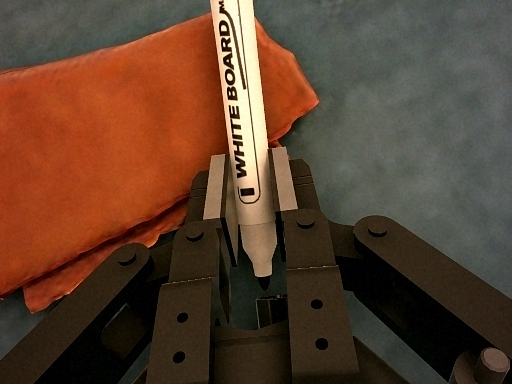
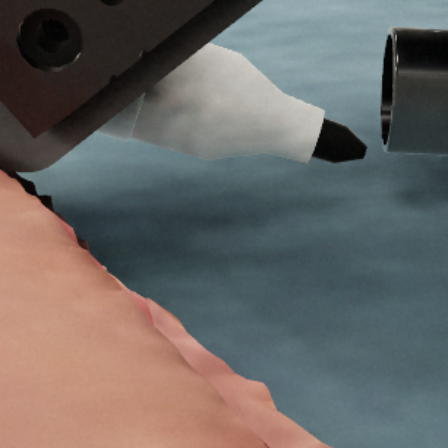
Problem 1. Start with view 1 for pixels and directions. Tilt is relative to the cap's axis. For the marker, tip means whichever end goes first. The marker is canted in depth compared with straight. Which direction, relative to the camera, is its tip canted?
Away from the camera
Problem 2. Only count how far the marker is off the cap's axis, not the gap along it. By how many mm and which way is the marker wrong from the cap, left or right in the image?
3.6 mm left
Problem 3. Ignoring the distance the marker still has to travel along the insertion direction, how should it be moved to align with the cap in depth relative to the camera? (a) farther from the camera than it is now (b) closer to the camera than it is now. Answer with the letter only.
b
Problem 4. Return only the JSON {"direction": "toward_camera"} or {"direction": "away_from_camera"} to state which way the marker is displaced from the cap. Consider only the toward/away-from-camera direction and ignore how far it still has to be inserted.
{"direction": "away_from_camera"}
